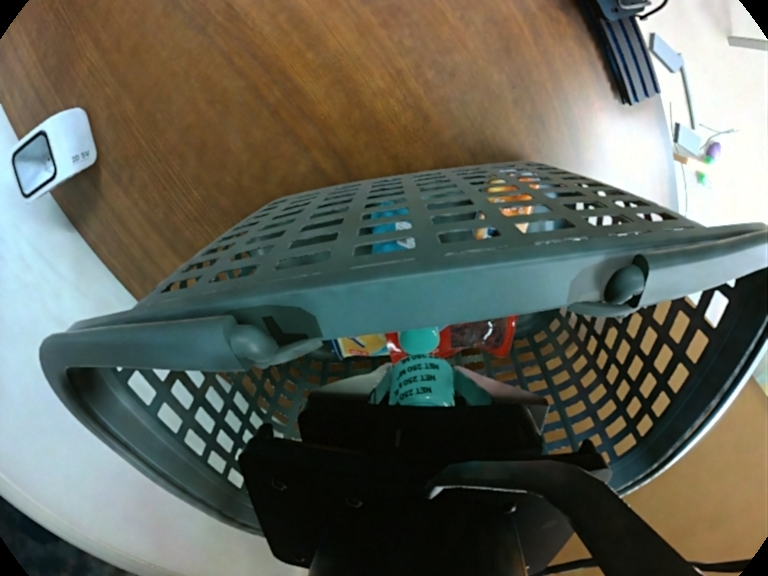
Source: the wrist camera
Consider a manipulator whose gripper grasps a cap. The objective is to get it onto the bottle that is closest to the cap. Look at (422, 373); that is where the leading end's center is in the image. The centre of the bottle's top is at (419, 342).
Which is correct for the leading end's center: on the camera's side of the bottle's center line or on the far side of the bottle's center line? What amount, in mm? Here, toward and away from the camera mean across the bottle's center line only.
far side, 0.1 mm

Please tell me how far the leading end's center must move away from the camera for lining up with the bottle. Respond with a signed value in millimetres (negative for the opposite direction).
-0.1

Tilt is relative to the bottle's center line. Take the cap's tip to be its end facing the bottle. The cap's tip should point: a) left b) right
a

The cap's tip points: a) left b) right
b

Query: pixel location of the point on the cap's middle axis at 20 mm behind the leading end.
(421, 403)

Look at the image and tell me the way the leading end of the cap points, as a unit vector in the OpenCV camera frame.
[0.09, -0.56, 0.82]

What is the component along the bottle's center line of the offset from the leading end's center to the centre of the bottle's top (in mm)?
24.1 mm

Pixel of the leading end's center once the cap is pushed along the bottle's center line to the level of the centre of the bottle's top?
(418, 342)

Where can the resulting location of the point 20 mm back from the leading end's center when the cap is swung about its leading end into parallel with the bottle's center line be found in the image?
(425, 403)

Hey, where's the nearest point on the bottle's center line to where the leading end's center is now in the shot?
(423, 373)
